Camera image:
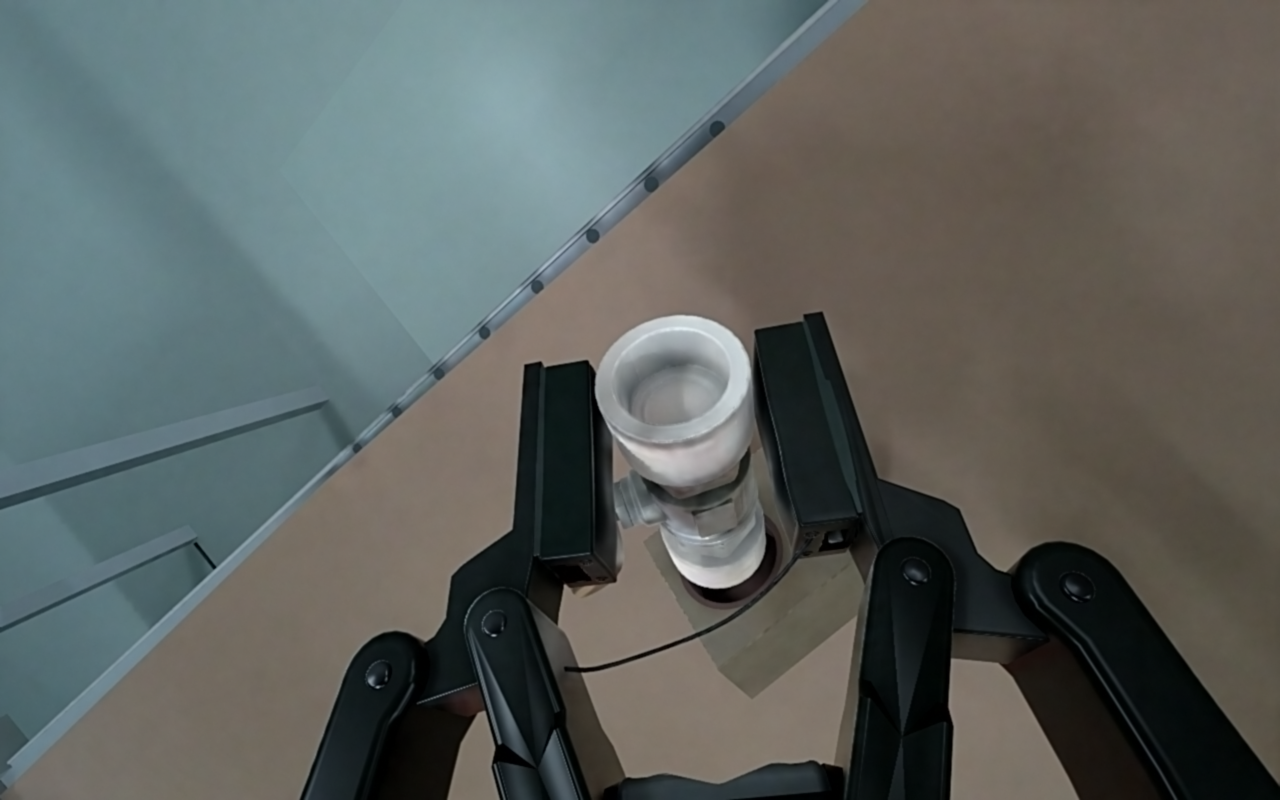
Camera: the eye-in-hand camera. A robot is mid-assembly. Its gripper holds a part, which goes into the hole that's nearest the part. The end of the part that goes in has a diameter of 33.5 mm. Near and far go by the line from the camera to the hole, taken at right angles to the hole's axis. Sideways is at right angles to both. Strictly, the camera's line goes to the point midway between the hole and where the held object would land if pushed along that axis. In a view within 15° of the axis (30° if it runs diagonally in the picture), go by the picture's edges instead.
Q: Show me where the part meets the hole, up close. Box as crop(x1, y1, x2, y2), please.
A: crop(390, 300, 860, 770)
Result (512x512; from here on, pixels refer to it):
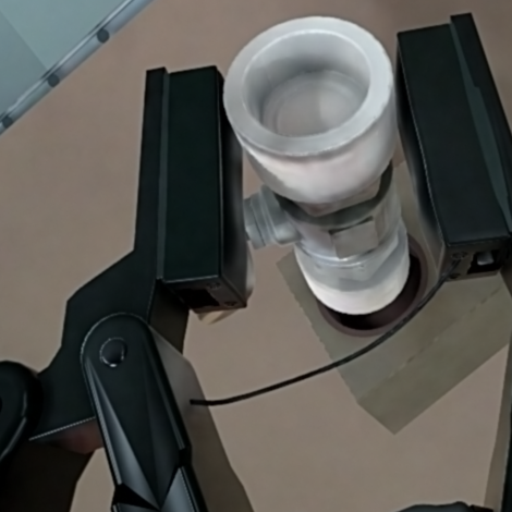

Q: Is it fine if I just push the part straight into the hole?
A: Not yet. Tilt the part's back end 9° left and 17° away from the camera, pivoting on its leading end. Then push it straight in.

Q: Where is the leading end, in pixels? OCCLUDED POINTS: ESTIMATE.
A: (355, 262)

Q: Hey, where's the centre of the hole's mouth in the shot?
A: (369, 278)

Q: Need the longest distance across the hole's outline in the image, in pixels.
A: 107

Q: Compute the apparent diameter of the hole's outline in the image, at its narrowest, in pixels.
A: 92

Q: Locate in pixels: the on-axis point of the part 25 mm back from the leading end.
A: (347, 231)

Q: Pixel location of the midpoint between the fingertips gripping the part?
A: (308, 67)

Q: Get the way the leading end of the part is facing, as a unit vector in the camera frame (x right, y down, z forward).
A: [0.20, 0.55, 0.81]

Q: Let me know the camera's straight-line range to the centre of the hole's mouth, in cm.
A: 22.4 cm

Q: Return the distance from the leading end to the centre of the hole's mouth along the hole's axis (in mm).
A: 12

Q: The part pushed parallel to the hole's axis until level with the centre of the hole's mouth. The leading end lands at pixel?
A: (370, 279)
